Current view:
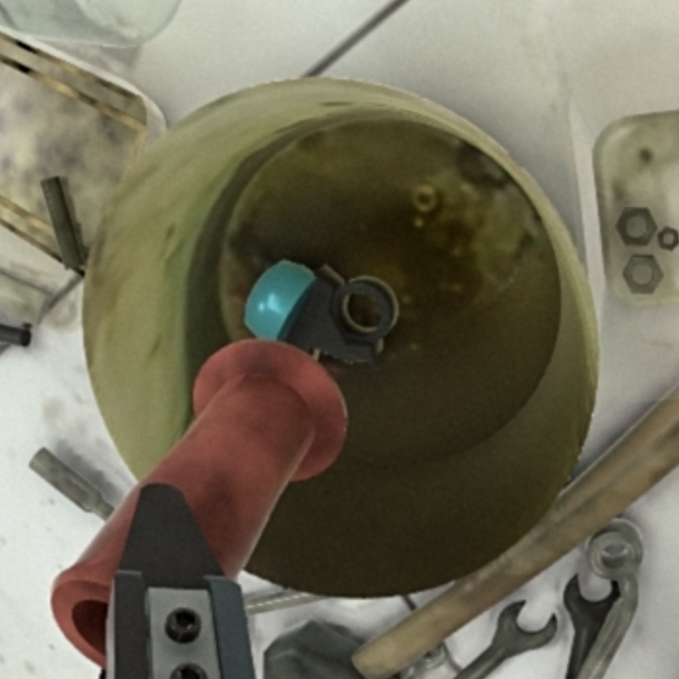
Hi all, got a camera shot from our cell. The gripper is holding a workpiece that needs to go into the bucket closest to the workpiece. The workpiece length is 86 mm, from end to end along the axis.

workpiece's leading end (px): (271, 409)
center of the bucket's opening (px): (312, 363)
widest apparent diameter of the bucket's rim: 533 px
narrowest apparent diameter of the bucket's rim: 486 px
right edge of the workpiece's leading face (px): (348, 420)
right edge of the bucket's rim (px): (592, 397)
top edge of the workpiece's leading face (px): (268, 337)
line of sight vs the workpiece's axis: 36 deg
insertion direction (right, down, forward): [0.43, -0.17, 0.89]
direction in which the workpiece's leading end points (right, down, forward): [0.38, -0.32, 0.87]
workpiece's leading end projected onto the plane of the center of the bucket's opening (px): (301, 381)
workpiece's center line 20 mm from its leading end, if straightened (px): (240, 437)
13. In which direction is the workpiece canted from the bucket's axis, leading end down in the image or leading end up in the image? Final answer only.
up
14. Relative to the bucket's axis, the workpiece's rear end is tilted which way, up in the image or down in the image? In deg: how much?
8 deg down
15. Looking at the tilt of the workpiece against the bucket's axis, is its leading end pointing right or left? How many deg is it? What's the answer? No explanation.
3 deg left
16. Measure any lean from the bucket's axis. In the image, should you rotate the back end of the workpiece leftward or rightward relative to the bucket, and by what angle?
Leftward, 3°
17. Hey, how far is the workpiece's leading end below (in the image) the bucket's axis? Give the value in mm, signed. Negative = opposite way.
6
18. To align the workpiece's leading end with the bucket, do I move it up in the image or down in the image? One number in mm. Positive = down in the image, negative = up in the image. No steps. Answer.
-6
